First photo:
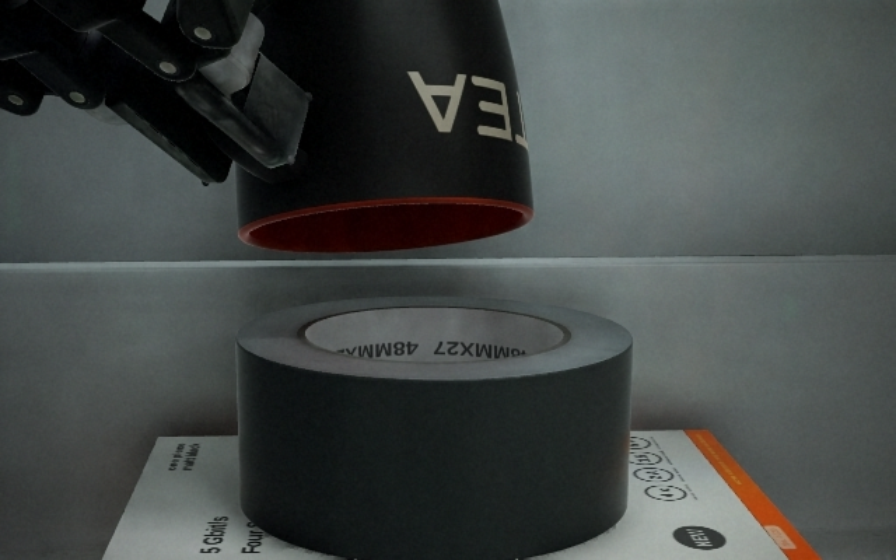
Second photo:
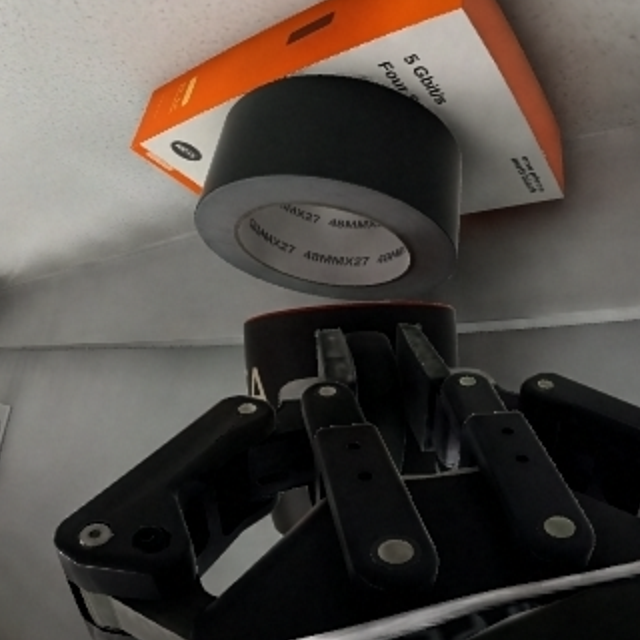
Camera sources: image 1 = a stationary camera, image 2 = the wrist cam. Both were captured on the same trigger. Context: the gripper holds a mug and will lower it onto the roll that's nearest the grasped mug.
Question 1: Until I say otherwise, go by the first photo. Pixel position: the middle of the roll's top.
[434, 331]
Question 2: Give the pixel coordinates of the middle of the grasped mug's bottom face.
[387, 230]
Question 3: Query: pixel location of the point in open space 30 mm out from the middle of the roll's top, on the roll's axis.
[434, 231]
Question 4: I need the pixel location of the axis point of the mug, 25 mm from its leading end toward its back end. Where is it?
[381, 148]
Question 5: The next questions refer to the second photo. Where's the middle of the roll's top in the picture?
[323, 250]
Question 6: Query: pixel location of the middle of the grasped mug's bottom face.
[349, 318]
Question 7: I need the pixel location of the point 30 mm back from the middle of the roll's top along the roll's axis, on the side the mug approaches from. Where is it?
[311, 314]
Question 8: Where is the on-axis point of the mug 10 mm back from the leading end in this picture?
[350, 342]
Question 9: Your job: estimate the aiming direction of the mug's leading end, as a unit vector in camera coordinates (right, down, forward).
[-0.04, -0.98, 0.18]
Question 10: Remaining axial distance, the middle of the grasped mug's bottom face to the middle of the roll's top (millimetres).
29.1 mm
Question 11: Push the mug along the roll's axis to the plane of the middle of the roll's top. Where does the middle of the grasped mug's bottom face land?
[359, 255]
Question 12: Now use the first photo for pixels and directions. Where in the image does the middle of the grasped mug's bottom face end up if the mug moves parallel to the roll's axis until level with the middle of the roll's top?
[387, 326]
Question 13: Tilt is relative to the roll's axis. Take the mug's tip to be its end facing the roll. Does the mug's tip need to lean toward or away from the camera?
It needs to lean away from the camera.
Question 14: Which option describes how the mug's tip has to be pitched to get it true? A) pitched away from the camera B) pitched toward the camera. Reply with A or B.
A
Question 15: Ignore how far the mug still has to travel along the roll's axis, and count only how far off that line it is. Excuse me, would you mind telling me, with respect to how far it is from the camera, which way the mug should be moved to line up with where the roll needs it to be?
Nearer the camera
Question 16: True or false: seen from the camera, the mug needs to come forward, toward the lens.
True
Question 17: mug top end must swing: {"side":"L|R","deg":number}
{"side":"R","deg":4}
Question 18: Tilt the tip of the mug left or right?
Left
